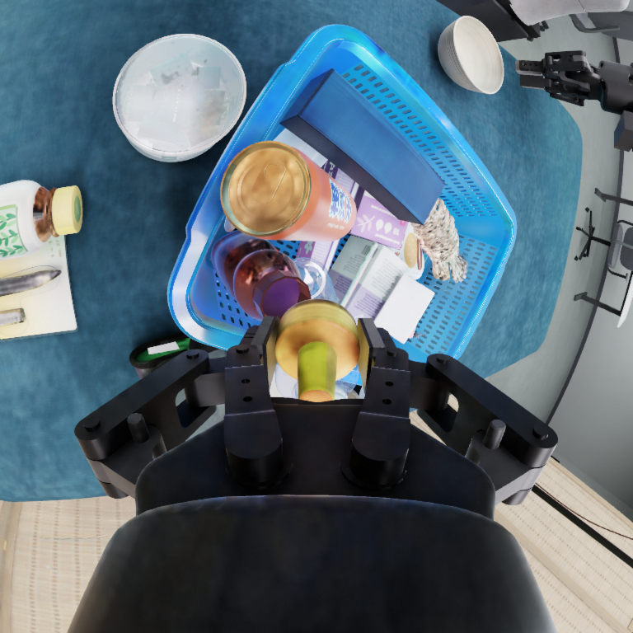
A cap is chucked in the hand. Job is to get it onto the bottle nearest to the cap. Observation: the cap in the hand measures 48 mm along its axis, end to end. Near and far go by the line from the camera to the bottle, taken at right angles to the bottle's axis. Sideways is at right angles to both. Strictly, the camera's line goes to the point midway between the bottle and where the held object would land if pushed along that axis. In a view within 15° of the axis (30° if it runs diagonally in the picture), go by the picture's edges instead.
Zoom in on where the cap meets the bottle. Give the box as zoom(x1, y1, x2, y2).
zoom(230, 250, 430, 450)
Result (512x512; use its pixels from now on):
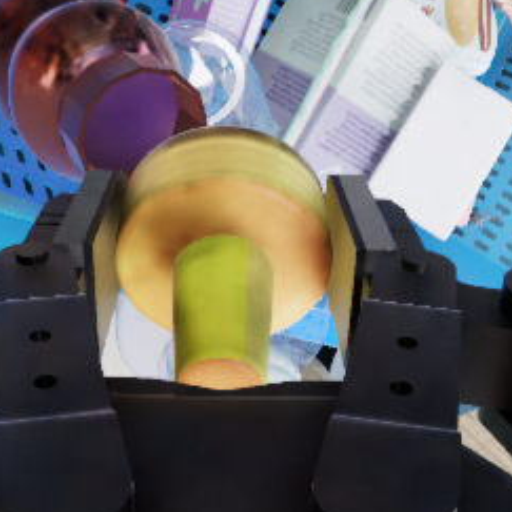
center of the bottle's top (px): (144, 134)
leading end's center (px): (224, 208)
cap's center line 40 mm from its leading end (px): (221, 352)
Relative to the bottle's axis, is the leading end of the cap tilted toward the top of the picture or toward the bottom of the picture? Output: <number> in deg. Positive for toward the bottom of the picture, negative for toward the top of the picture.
-27
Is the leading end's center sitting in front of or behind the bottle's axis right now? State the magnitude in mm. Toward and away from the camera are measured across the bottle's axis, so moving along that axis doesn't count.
0 mm
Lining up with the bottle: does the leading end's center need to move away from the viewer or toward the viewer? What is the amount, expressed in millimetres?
0 mm
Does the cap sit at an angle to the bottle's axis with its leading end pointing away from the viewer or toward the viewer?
away
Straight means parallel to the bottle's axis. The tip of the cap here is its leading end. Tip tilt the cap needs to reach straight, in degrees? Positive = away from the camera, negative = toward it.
-12°
